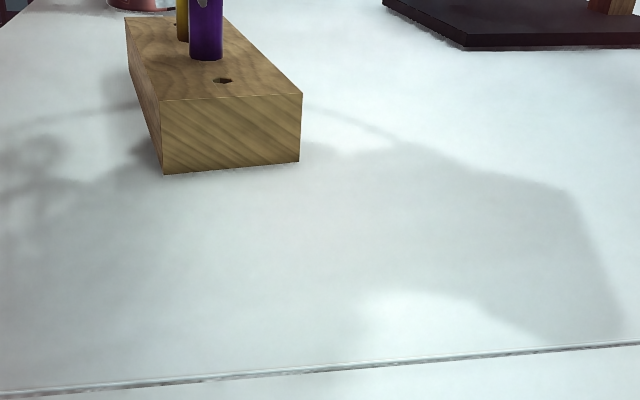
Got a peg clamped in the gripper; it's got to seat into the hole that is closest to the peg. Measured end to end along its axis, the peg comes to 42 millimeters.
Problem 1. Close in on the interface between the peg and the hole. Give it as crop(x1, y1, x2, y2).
crop(160, 0, 300, 140)
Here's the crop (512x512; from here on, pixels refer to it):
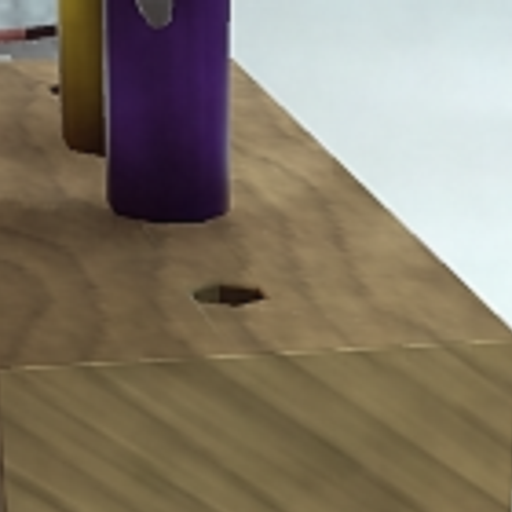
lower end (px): (159, 25)
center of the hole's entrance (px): (227, 292)
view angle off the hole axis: 73°
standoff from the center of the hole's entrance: 21.6 mm
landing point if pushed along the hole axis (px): (166, 275)

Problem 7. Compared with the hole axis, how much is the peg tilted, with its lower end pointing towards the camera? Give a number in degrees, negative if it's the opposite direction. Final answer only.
-5

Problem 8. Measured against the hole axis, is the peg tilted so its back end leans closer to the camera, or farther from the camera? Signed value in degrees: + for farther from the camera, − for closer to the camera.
-5

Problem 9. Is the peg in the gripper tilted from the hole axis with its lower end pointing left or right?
right

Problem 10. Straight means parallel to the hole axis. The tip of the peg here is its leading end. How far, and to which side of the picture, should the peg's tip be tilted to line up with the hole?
9° to the left

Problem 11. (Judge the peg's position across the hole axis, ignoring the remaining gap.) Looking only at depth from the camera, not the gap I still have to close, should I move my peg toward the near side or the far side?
Toward the near side.

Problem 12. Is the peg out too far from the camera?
Yes
